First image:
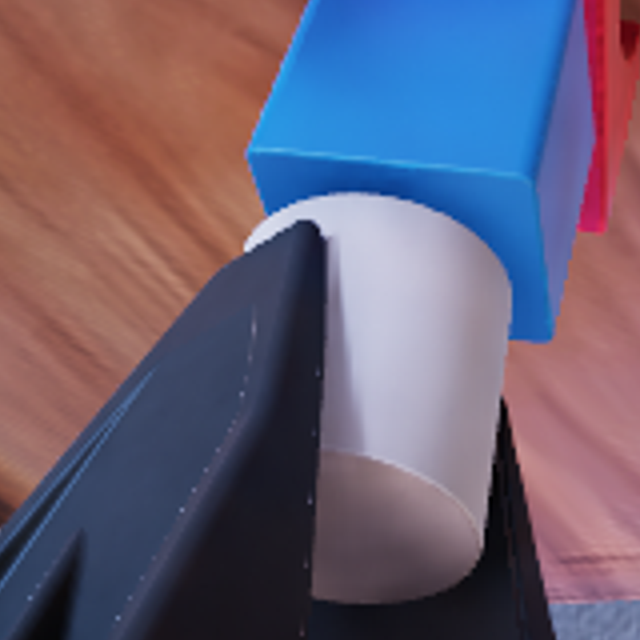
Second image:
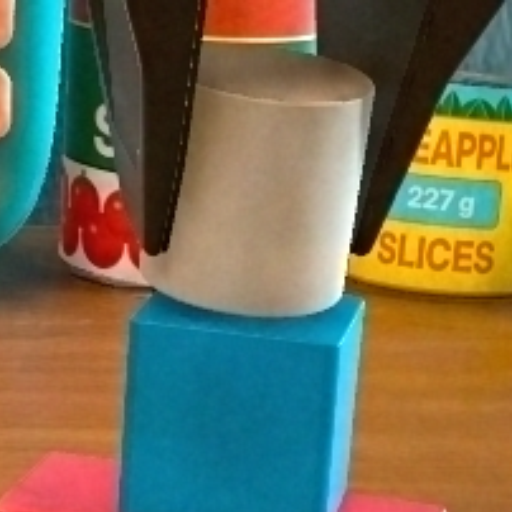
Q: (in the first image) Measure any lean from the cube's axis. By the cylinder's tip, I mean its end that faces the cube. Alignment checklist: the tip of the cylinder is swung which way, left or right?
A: left
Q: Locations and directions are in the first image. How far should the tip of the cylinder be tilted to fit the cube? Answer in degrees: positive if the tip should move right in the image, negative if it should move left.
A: +5°
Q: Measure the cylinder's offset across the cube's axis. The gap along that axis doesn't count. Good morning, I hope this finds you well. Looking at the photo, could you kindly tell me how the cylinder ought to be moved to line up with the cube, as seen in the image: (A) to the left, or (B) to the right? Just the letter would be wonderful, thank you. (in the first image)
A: B
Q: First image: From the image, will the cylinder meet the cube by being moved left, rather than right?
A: No
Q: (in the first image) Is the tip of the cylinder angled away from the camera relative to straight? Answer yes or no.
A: yes
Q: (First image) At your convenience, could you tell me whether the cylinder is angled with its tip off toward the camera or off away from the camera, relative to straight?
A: Away
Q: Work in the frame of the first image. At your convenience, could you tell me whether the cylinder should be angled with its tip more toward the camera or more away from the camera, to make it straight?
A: Toward
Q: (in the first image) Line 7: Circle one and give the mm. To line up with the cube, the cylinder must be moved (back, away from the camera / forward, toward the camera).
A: Forward, toward the camera, 2.9 mm
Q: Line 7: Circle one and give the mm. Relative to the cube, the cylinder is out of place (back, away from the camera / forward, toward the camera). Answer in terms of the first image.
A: Back, away from the camera, 2.9 mm
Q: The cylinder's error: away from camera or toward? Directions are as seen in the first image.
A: Away from the camera.
